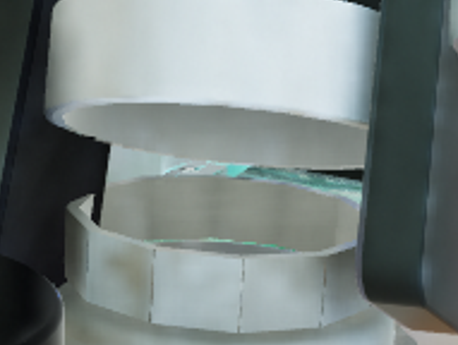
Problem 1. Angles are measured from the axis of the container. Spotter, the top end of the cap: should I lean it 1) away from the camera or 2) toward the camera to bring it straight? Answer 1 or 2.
2
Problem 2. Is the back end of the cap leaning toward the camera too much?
No
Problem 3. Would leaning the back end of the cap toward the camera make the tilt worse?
No
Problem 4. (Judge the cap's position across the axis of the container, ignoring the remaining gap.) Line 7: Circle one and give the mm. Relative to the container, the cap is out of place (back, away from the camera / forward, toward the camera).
Forward, toward the camera, 4.4 mm
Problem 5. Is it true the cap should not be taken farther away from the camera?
No
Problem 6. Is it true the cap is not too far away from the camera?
Yes
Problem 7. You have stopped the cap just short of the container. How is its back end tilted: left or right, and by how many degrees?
Right, 1.6°
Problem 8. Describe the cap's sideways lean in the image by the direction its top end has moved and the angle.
Right, 1.6°
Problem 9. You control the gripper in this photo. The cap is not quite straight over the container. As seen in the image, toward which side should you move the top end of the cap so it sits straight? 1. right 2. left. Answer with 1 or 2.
2
